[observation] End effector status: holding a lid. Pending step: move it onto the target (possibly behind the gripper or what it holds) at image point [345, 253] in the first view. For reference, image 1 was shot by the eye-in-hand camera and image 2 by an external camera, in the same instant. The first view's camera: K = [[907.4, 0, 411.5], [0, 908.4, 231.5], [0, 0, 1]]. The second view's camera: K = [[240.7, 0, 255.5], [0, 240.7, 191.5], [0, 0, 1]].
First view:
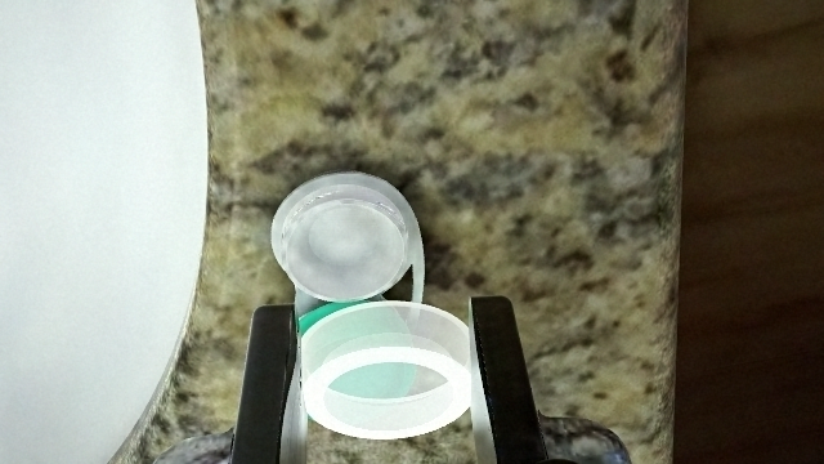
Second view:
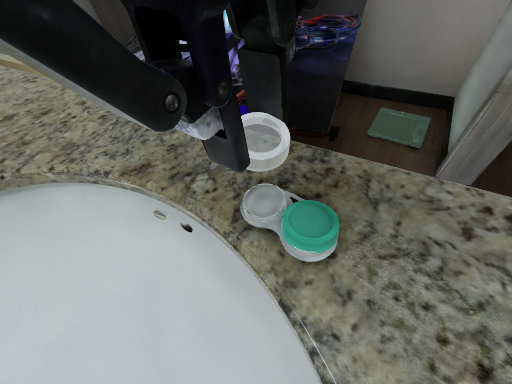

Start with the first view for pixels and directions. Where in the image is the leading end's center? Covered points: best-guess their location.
(386, 354)
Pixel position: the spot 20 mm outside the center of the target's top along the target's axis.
(351, 314)
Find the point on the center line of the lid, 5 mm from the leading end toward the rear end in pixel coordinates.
(388, 378)
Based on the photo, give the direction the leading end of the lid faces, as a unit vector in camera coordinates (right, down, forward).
[-0.06, -0.75, 0.66]
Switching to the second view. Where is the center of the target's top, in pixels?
(264, 199)
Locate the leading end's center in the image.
(258, 145)
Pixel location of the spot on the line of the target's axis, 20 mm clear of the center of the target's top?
(261, 177)
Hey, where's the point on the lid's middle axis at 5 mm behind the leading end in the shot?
(258, 139)
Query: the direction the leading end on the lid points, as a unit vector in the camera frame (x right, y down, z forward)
[-0.06, 0.47, 0.88]
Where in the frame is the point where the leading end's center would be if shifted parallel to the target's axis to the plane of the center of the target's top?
(263, 190)
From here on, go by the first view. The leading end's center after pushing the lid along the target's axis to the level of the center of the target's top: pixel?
(371, 235)
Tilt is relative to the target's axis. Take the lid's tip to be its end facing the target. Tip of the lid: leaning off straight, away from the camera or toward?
Toward
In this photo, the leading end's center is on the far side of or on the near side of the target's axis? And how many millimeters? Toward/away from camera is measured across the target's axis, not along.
4 mm to the near side
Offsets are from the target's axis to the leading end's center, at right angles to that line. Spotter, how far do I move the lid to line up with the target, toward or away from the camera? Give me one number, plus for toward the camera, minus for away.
-4 mm
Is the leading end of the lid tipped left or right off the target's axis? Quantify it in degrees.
4° right
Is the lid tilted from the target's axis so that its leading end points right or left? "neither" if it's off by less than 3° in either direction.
Right
